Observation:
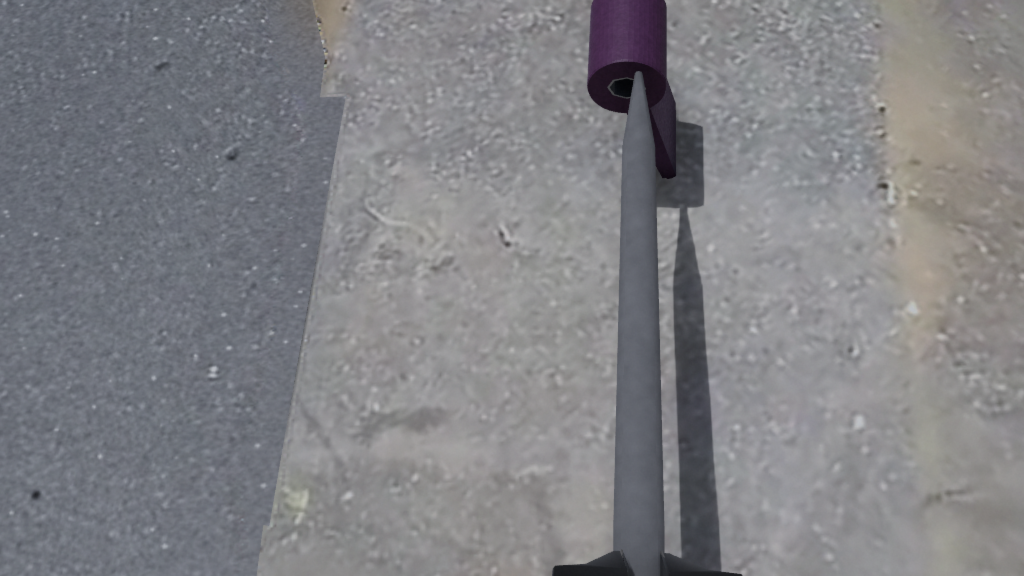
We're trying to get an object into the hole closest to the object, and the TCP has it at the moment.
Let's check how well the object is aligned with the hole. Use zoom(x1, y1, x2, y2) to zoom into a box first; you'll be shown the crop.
zoom(550, 10, 700, 160)
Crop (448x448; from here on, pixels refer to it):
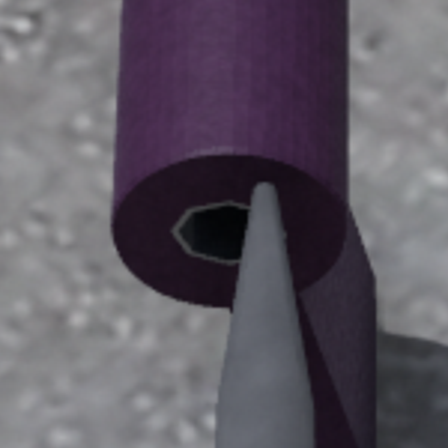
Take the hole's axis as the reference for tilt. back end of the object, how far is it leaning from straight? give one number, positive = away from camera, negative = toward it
-4°
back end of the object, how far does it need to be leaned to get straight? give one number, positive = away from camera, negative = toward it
+4°
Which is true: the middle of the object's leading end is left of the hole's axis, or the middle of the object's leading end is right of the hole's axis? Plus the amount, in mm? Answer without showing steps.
right, 3.0 mm
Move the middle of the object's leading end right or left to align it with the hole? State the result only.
left
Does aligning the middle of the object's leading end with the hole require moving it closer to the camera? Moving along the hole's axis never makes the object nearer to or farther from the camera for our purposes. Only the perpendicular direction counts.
no
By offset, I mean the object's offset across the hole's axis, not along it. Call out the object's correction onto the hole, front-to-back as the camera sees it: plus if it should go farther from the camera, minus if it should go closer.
+6.5 mm
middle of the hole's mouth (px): [229, 233]
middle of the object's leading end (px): [264, 190]
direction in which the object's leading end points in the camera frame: [0.06, -0.82, 0.58]
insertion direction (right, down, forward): [0.07, -0.85, 0.52]
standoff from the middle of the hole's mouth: 0.9 mm
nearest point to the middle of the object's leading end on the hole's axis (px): [228, 240]
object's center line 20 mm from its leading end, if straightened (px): [261, 373]
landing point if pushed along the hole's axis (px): [265, 183]
